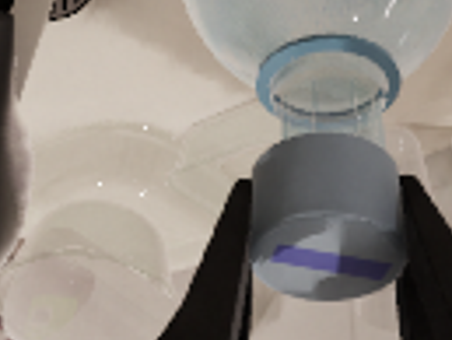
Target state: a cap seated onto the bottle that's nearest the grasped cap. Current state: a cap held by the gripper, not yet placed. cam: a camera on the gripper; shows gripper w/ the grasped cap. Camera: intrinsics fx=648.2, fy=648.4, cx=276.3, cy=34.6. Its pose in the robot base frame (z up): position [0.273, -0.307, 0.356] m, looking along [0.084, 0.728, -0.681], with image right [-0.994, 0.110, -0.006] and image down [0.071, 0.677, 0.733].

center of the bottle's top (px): (332, 159)
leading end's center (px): (324, 181)
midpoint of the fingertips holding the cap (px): (323, 195)
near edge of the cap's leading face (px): (321, 131)
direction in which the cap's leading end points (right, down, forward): [0.02, -0.64, 0.77]
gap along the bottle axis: 8.4 mm
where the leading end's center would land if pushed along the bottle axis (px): (322, 144)

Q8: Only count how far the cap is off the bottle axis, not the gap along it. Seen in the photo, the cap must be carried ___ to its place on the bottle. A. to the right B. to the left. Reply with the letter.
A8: A

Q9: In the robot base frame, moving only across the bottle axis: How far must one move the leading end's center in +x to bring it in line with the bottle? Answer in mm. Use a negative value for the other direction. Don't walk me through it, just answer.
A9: -1.7

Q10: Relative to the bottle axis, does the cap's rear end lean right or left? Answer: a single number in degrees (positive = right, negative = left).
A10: 0

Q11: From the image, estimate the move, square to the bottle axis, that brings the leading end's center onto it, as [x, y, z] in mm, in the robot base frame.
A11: [-1.7, 5.7, 0.0]

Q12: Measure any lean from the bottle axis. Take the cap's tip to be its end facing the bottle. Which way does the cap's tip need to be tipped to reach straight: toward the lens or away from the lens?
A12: Toward the lens, by 8°.

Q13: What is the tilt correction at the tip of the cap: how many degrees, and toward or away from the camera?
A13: 8° toward the camera

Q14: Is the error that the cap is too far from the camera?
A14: No

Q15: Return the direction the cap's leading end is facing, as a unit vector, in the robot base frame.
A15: [0.00, 0.13, -0.99]
